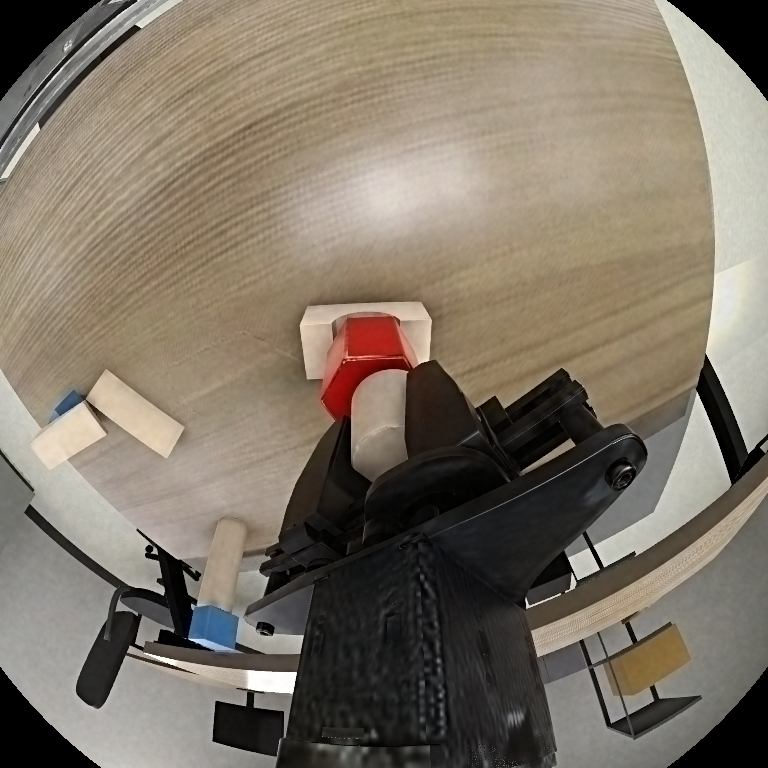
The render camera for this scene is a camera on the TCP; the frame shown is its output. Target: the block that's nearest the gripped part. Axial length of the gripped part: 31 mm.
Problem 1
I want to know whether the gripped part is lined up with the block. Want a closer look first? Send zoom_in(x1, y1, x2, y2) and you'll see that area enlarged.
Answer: zoom_in(270, 300, 480, 510)
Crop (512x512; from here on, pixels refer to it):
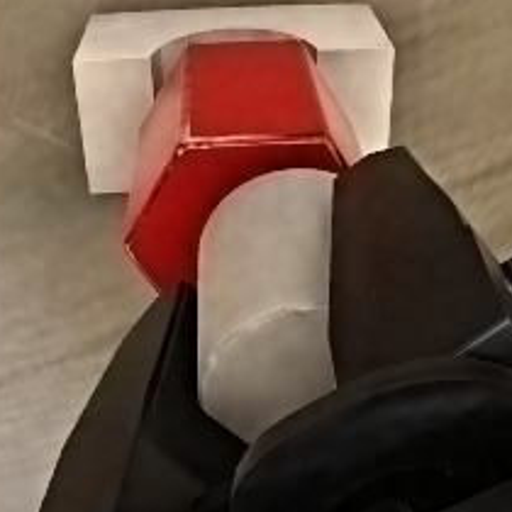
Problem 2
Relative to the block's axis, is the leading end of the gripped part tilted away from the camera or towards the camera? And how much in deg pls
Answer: 0°
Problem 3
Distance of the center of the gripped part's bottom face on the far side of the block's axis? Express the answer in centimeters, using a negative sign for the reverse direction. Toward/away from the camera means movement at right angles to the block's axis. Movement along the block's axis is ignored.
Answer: -0.05
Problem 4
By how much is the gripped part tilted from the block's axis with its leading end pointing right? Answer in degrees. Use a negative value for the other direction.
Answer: 0
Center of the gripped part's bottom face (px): x=295, y=250
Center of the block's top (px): x=256, y=247
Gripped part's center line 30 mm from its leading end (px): x=318, y=392
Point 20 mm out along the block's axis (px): x=265, y=333
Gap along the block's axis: 0.29 cm
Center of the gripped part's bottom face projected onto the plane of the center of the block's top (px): x=293, y=239
